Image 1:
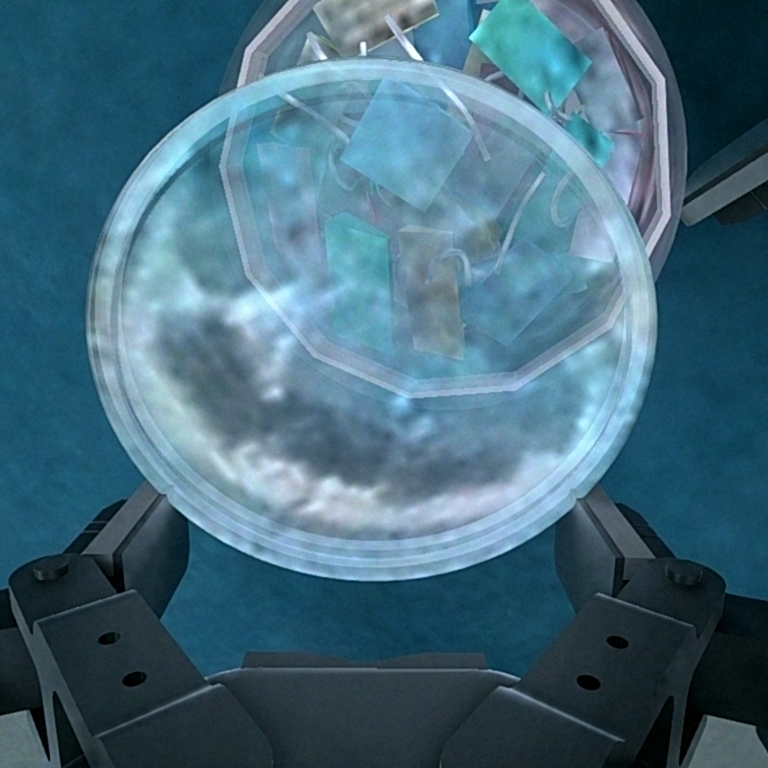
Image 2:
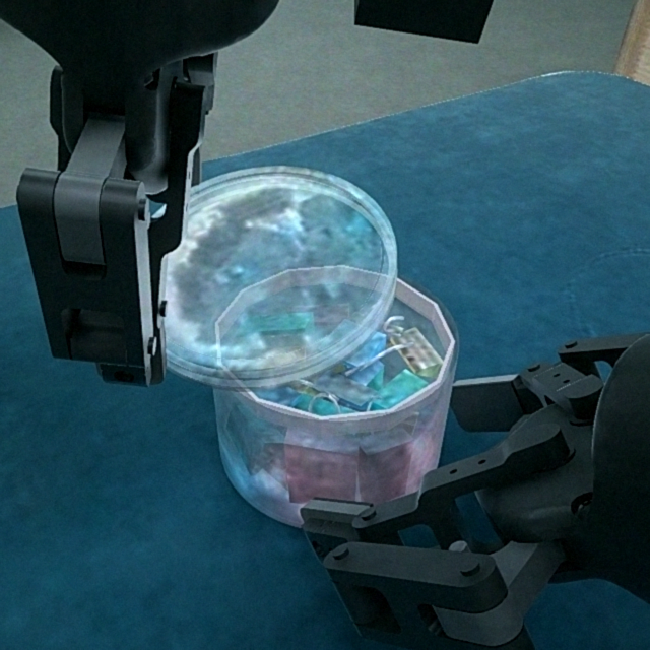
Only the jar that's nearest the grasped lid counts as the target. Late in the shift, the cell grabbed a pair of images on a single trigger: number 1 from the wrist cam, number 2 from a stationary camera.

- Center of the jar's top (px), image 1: (430, 189)
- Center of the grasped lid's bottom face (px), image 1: (372, 342)
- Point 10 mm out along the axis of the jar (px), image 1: (420, 194)
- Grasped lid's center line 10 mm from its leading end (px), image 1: (371, 365)
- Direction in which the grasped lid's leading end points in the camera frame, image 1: [0.01, -0.47, 0.88]
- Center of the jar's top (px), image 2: (333, 332)
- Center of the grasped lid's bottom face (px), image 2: (263, 278)
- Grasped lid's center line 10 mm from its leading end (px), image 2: (259, 260)
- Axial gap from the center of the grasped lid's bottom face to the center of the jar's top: 19.9 mm
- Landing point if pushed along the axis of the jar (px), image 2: (265, 319)
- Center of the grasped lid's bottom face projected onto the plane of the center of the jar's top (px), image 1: (395, 315)
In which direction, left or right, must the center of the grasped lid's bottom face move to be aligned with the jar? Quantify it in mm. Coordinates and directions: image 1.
Right, 7.0 mm
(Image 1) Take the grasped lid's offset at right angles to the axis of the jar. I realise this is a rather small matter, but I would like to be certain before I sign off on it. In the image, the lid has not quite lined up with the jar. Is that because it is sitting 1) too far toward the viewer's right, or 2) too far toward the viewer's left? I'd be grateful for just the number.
2
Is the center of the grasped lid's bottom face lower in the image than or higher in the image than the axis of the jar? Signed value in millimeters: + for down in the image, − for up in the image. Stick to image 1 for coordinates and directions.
27.3
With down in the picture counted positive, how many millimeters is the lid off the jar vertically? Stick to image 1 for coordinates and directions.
27.3 mm
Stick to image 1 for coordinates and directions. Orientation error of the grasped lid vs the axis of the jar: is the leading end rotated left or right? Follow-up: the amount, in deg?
Left, 14 degrees
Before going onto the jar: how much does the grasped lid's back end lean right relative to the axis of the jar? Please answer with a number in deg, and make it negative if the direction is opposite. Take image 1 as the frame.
14
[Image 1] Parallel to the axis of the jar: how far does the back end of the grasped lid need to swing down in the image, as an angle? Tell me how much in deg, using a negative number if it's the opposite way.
-6
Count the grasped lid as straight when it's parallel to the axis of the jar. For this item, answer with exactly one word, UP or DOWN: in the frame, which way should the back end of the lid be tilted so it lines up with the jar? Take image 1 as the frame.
UP
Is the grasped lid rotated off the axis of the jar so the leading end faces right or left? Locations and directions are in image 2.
Right
